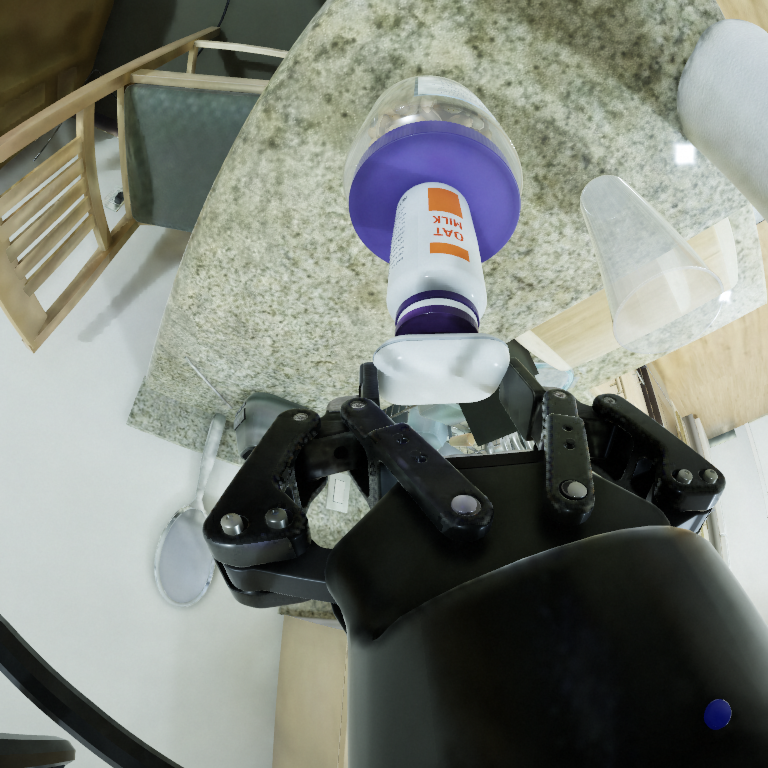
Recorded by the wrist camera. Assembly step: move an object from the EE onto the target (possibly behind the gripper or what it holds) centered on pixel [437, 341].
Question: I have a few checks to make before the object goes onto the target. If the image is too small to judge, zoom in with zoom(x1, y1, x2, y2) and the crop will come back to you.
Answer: zoom(350, 240, 510, 400)
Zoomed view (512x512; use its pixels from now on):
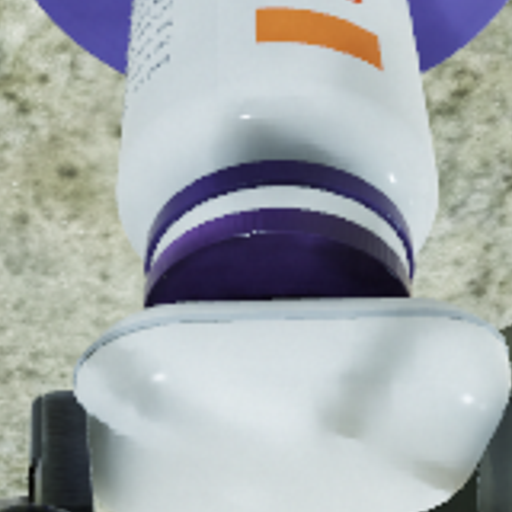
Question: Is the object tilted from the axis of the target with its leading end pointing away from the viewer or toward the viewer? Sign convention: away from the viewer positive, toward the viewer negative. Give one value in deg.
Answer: -3.9
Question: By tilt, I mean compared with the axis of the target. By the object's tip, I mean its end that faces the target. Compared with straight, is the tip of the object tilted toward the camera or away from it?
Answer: The tip is tilted 3.9° toward the camera.
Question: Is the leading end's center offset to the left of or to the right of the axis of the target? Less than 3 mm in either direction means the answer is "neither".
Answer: neither
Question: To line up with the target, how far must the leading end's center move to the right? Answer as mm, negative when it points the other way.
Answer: -0.5
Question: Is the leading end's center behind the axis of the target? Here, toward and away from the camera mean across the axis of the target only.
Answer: Yes
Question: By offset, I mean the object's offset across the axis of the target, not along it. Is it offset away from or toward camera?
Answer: Away
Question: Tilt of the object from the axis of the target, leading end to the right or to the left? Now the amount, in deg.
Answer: Left, 5.4°
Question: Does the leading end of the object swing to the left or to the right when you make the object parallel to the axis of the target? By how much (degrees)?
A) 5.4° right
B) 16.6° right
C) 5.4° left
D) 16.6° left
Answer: A
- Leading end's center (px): (282, 364)
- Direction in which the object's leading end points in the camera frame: [-0.04, -0.88, 0.48]
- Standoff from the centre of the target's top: 3.0 mm
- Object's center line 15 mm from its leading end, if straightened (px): (283, 453)
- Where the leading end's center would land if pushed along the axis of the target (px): (282, 347)
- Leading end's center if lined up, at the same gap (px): (278, 342)
